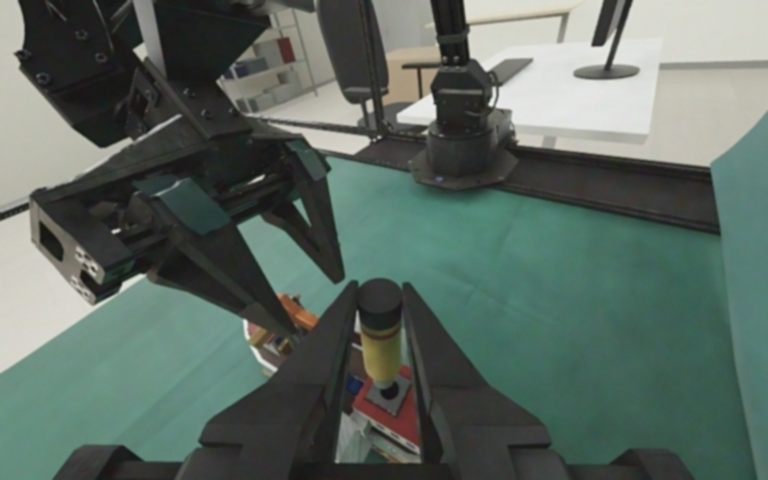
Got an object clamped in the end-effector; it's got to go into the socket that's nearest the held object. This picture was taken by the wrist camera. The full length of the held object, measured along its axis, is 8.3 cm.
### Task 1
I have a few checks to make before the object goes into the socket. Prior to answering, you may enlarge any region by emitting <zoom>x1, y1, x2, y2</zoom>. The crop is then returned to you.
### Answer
<zoom>310, 300, 450, 440</zoom>
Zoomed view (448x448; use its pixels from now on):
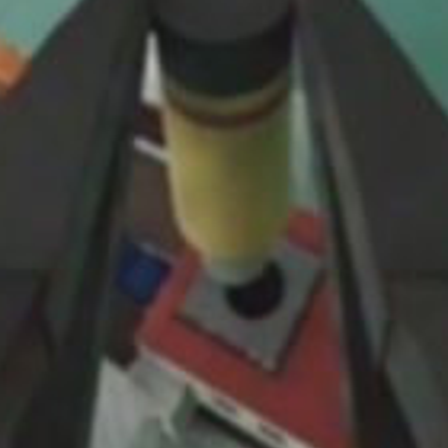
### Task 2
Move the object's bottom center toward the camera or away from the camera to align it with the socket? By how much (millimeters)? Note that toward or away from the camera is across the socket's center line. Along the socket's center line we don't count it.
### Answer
6.8 mm away
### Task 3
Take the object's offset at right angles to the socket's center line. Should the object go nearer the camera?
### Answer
No
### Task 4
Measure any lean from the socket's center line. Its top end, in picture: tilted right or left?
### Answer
right
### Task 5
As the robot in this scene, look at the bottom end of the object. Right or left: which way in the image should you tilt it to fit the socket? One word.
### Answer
right
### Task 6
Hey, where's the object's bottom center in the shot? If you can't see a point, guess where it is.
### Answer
(236, 255)
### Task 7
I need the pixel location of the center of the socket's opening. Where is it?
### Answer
(254, 285)
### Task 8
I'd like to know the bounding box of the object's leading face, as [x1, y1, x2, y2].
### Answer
[204, 225, 267, 287]
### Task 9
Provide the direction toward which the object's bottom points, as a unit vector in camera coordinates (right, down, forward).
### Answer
[0.03, 0.79, 0.61]
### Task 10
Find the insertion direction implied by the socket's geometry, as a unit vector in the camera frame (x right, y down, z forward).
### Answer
[0.14, 0.75, 0.64]
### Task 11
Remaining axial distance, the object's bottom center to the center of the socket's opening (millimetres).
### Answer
32.8 mm
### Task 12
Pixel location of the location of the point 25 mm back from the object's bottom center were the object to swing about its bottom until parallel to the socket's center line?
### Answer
(216, 197)
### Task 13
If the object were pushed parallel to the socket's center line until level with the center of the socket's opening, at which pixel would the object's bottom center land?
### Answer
(256, 318)
